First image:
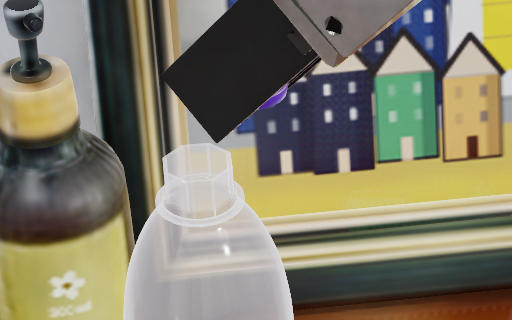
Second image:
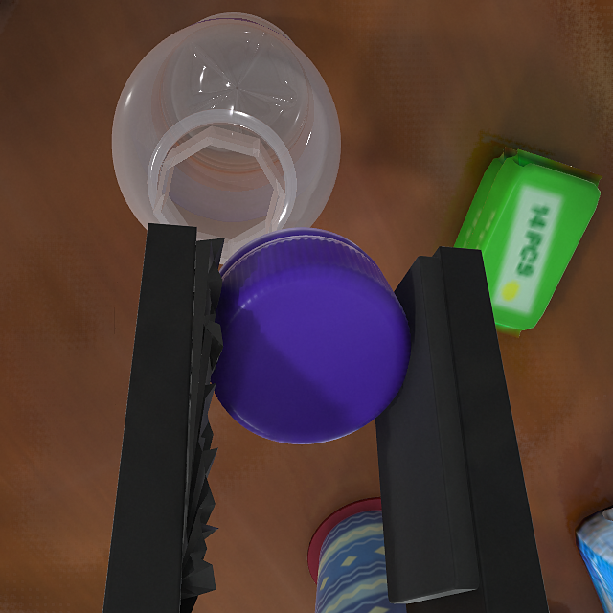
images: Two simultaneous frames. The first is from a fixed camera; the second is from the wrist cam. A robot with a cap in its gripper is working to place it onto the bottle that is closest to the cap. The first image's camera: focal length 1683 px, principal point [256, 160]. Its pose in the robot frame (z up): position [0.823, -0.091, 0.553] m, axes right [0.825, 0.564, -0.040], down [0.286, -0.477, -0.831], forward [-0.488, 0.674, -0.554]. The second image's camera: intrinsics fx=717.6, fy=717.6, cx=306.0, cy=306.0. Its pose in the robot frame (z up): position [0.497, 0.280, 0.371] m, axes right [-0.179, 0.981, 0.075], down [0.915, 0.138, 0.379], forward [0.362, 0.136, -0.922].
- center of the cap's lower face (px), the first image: [242, 88]
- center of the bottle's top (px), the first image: [197, 162]
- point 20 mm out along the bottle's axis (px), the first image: [193, 112]
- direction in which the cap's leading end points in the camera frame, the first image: [-0.06, 0.85, 0.52]
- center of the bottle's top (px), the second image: [219, 204]
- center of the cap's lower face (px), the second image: [297, 312]
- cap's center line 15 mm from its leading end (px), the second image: [311, 359]
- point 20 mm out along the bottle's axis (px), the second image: [214, 234]
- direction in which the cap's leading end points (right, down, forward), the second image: [-0.15, -0.45, 0.88]
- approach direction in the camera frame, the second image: [-0.07, -0.38, 0.92]
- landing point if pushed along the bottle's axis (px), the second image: [289, 263]
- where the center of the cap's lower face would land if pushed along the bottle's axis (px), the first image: [245, 149]
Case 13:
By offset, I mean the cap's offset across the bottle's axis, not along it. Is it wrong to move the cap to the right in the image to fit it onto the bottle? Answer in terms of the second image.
Yes
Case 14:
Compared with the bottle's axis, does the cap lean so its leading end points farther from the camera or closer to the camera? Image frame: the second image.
closer
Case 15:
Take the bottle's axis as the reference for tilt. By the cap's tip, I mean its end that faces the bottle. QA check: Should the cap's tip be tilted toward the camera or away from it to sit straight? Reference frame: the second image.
The tip should be tilted 4.4° away from the camera.
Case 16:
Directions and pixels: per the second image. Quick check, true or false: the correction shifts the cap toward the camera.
True
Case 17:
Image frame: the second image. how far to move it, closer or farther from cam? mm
closer, 12.1 mm
